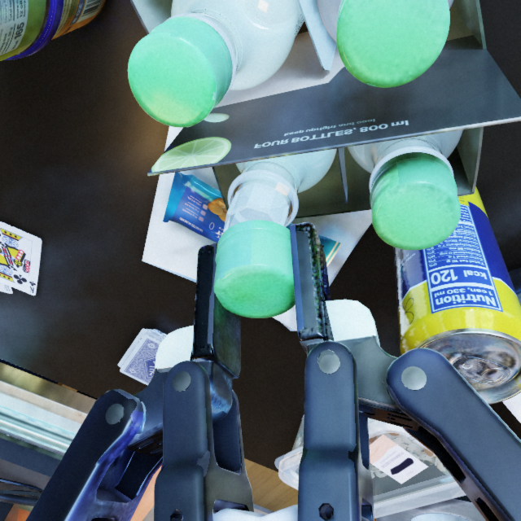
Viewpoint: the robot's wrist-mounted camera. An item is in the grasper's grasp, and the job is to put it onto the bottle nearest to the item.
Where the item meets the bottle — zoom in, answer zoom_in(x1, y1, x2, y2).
zoom_in(150, 150, 330, 330)
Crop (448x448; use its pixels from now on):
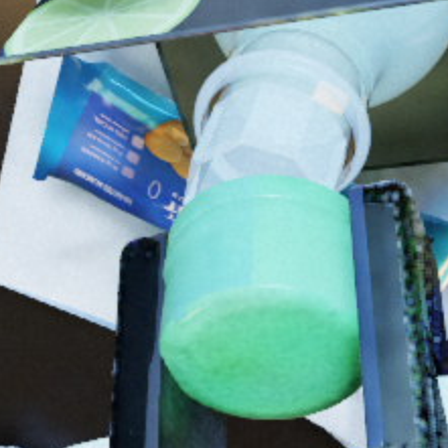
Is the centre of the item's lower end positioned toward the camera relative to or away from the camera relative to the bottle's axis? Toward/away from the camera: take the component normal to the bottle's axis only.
Toward
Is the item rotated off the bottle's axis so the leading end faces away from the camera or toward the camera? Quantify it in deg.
Toward, 5.1°
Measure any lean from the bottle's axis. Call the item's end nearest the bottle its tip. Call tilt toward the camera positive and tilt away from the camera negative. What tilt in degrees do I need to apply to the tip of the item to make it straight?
-5.1°
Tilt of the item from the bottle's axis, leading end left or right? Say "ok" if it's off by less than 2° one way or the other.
Left
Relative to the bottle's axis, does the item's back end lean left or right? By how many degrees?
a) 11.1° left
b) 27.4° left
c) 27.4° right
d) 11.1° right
d
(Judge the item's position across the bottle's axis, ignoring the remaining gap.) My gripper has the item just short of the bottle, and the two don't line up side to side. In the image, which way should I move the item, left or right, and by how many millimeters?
Left, 3.9 mm
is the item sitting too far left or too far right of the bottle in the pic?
too far right
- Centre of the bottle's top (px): [256, 201]
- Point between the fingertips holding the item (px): [280, 252]
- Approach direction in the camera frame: [0.19, -0.63, 0.75]
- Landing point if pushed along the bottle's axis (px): [289, 194]
